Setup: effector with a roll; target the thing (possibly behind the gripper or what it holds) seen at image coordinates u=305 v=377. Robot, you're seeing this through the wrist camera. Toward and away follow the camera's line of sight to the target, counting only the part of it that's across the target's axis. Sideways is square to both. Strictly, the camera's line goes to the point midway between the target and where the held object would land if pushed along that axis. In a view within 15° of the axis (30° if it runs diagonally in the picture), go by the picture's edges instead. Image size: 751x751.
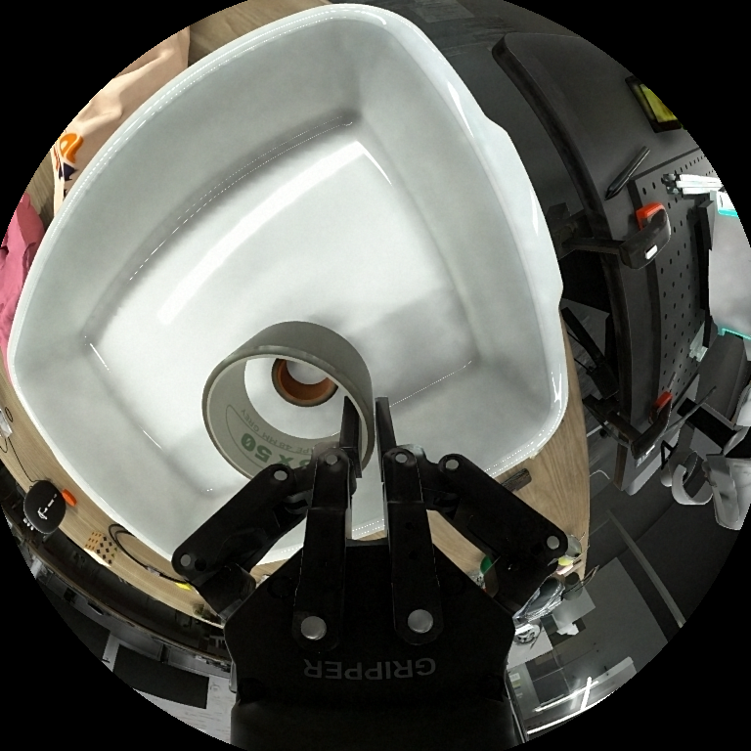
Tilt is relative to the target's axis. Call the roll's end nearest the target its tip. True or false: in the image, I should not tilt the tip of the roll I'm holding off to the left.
False

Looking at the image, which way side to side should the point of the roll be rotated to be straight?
Left

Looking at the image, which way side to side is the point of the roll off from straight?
Right
